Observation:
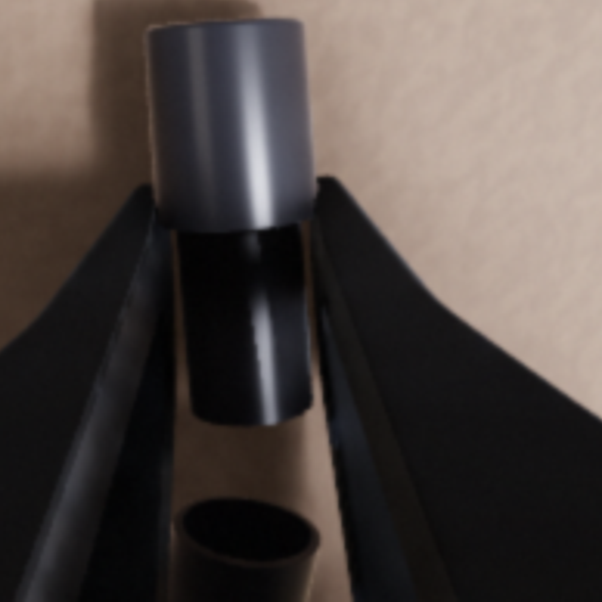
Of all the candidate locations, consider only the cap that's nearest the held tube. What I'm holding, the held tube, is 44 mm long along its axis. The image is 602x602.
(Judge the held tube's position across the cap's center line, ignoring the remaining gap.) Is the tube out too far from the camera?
No
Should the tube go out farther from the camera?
Yes
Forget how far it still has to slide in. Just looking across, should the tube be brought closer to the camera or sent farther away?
farther away
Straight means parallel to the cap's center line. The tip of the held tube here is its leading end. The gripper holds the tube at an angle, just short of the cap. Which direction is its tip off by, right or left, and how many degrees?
Right, 13 degrees
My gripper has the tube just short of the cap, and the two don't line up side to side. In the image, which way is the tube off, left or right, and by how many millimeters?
Left, 2.0 mm
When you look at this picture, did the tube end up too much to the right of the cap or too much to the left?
left
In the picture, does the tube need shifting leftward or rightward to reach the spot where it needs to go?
It needs shifting rightward.
